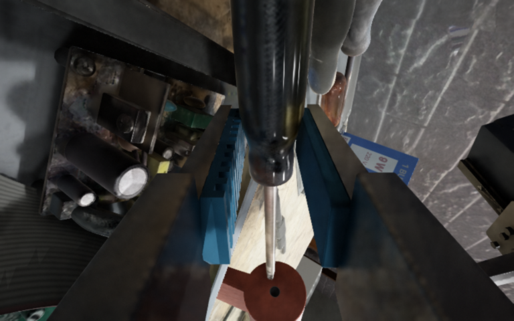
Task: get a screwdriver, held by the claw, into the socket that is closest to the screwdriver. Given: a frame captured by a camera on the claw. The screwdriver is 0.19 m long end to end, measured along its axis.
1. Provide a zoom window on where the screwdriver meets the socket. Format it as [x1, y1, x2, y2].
[230, 220, 330, 320]
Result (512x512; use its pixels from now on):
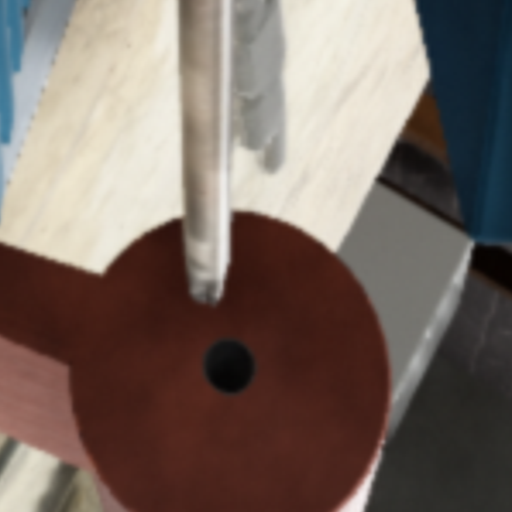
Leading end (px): (207, 297)
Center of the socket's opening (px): (229, 366)
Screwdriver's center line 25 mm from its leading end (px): (207, 208)
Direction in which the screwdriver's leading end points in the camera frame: [0.03, 0.71, 0.71]
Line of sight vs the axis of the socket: 16°
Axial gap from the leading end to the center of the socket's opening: 10.1 mm
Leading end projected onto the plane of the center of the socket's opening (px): (208, 324)

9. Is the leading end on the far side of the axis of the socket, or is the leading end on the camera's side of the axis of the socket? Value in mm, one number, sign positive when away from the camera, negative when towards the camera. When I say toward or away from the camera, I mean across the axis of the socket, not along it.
5.1

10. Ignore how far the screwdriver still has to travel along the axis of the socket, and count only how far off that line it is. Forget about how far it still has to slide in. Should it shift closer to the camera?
Yes

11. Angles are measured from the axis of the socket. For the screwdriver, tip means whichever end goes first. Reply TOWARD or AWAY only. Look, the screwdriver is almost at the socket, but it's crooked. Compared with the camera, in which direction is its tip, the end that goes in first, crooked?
TOWARD

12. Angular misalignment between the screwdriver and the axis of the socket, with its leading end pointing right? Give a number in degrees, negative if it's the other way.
-1

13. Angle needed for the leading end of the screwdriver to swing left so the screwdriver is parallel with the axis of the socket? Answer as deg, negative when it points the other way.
-1
